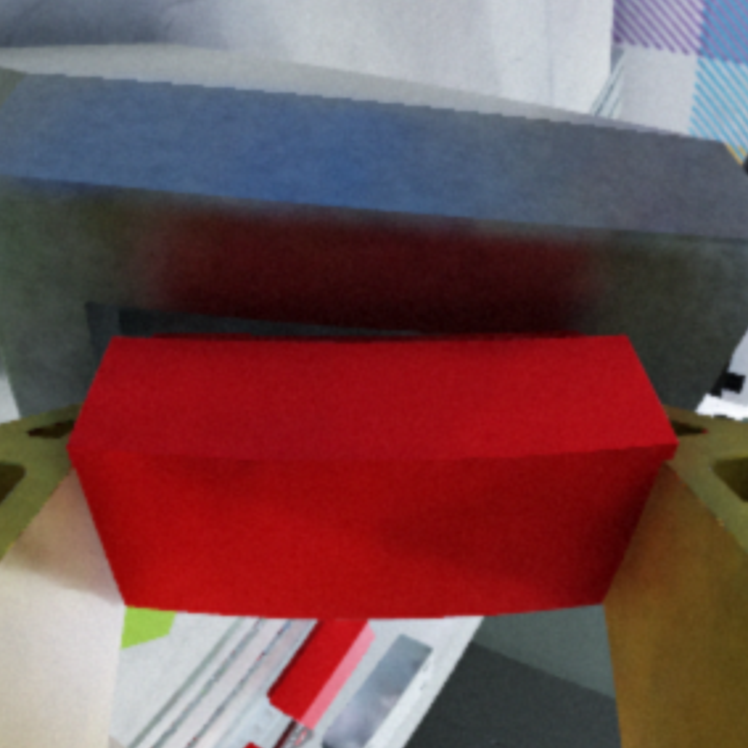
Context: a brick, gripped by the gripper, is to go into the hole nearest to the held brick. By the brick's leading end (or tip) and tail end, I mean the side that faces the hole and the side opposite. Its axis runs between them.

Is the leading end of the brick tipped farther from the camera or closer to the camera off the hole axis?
Farther
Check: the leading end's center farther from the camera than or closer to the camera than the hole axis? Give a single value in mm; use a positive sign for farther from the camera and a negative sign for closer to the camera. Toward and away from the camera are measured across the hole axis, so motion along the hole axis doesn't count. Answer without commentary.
-3
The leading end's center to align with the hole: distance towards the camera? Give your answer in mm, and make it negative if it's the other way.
-3
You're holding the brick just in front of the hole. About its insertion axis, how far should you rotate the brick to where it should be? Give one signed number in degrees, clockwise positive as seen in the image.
+7°
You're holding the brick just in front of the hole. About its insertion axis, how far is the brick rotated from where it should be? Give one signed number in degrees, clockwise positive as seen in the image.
-7°
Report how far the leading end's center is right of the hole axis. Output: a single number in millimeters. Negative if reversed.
+7
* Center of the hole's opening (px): (318, 403)
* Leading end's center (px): (368, 410)
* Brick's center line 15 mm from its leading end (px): (371, 493)
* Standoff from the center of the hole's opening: 4 mm
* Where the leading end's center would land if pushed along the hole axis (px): (367, 388)
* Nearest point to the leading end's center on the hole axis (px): (318, 425)
